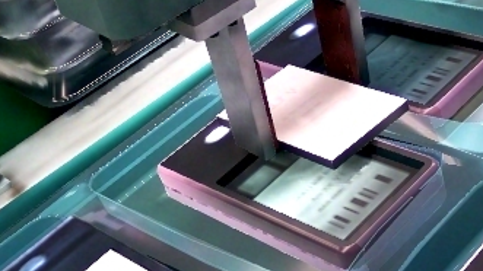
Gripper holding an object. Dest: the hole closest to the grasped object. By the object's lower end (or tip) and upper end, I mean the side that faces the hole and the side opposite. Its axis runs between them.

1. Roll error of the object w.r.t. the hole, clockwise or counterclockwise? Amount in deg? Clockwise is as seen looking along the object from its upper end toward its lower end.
1° clockwise
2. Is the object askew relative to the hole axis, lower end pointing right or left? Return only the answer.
left
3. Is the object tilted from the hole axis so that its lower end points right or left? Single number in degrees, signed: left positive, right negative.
+2
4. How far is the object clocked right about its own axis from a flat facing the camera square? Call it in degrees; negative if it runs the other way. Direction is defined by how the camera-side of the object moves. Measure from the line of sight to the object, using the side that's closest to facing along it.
+35
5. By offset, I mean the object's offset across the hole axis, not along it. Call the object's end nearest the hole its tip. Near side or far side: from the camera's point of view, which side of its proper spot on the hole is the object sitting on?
Far side
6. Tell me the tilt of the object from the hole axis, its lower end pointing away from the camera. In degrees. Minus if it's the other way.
-2
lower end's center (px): [311, 117]
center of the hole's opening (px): [316, 173]
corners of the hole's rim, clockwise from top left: [213, 183], [291, 116], [427, 162], [346, 243]
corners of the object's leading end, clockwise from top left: [219, 125], [291, 73], [410, 109], [334, 170]
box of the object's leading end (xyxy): [219, 73, 410, 170]
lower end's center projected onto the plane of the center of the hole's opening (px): [312, 122]
